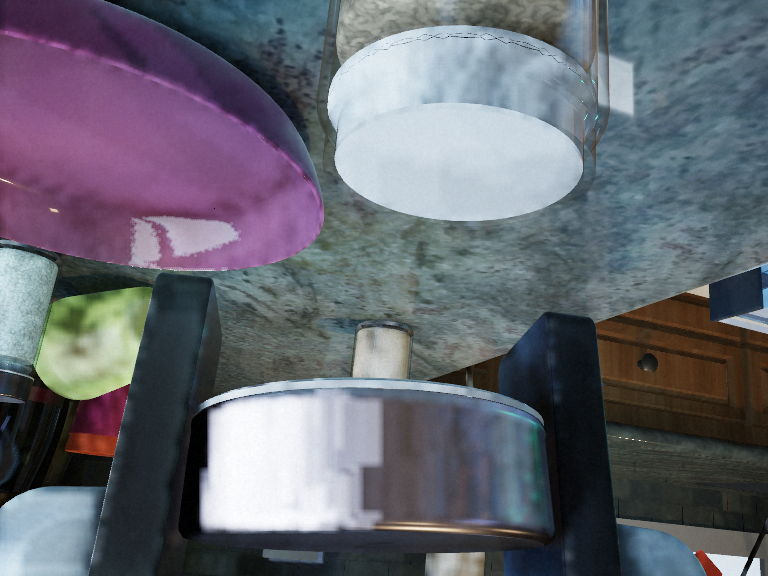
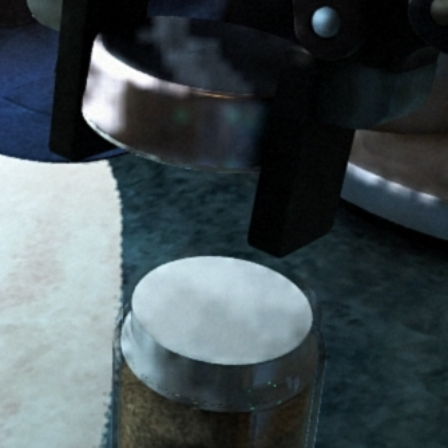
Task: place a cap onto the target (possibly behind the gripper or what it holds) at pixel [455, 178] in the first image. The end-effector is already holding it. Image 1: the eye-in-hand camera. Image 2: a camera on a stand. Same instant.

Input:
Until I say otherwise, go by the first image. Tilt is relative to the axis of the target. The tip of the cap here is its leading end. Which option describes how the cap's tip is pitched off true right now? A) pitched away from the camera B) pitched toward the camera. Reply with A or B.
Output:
A

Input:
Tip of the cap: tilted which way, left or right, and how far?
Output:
5° to the left

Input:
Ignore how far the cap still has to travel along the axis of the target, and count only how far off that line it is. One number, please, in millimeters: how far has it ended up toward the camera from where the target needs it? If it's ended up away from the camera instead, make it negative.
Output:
+3 mm

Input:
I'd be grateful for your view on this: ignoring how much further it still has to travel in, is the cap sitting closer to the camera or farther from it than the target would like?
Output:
closer

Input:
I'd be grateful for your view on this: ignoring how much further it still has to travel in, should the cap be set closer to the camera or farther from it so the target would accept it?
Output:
farther

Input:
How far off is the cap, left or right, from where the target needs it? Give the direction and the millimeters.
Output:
9 mm left

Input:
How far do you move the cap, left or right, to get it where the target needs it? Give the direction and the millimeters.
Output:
9 mm right
